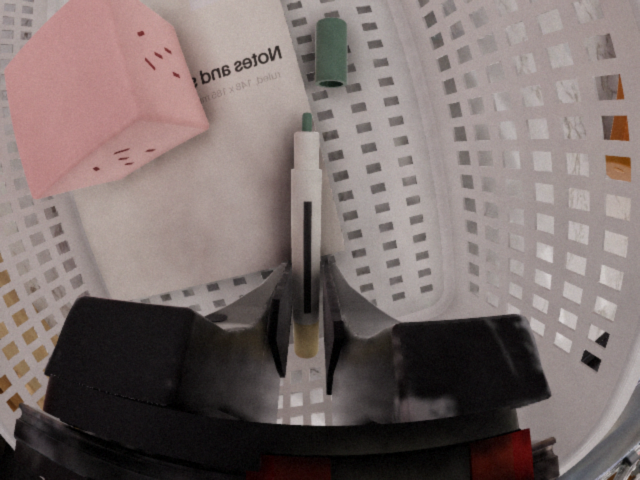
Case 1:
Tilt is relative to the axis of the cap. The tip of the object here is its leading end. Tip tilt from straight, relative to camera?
4° toward the camera.
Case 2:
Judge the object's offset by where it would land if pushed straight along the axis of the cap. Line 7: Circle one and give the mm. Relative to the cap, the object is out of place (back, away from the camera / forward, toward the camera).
Forward, toward the camera, 8.7 mm
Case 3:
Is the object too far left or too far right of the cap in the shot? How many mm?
Left, 9.6 mm
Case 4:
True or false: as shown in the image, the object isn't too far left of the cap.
False
